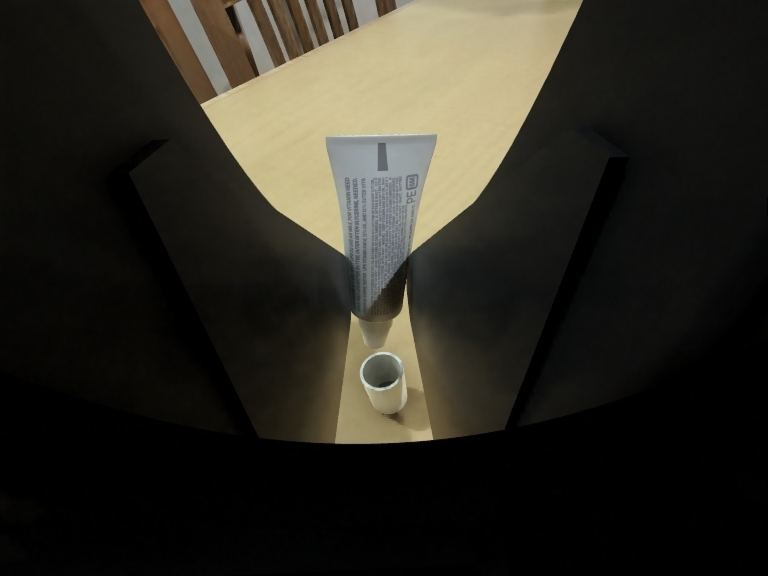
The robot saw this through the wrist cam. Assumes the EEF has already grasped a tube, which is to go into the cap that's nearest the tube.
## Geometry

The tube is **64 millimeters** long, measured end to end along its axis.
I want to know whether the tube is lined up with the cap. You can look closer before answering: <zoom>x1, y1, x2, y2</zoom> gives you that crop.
<zoom>270, 230, 450, 410</zoom>
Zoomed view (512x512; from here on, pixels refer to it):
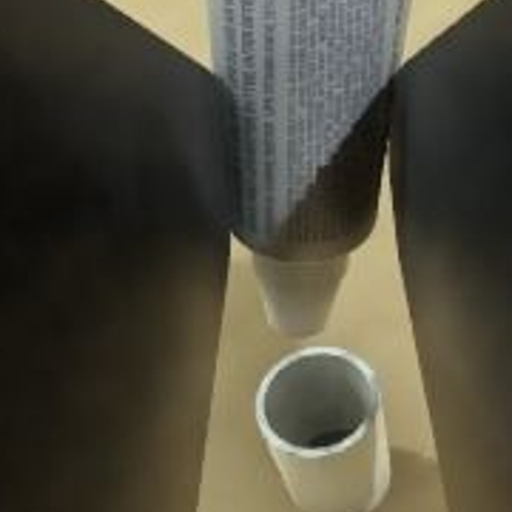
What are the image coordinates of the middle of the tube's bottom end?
(298, 319)
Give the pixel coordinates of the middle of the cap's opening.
(317, 399)
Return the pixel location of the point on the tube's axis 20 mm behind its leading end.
(303, 180)
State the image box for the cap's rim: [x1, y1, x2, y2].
[264, 353, 370, 448]
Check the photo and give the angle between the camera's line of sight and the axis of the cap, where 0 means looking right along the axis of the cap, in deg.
33
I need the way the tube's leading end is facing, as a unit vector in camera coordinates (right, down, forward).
[-0.04, 0.79, 0.61]
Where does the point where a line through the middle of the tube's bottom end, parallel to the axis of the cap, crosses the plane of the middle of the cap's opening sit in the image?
(315, 381)
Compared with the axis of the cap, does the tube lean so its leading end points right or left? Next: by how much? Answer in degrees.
12° left
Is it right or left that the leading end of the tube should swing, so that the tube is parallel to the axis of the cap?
right
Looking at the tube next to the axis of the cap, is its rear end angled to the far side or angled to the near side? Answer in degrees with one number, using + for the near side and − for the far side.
-6
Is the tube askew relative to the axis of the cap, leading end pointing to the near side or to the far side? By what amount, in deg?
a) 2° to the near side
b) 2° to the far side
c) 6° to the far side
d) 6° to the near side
d
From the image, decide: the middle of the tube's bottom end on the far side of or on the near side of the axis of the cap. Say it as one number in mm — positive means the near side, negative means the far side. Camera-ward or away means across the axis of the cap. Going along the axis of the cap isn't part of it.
-2.5
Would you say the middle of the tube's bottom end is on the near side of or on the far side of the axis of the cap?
far side
